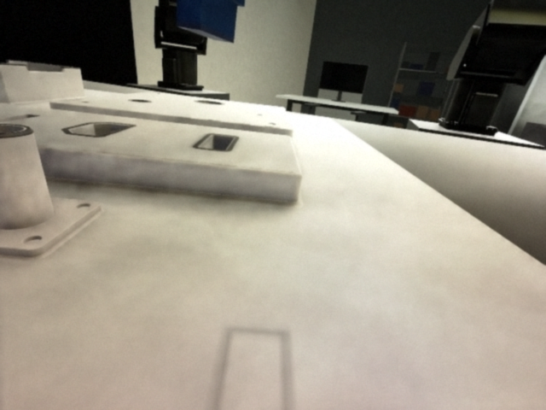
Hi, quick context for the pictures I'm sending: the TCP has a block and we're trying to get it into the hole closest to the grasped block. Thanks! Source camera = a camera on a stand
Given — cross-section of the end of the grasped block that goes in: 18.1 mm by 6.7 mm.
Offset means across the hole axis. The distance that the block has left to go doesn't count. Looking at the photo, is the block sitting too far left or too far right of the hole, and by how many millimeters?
Too far left, 3.5 mm

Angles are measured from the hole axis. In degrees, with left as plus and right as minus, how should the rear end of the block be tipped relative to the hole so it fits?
+4°
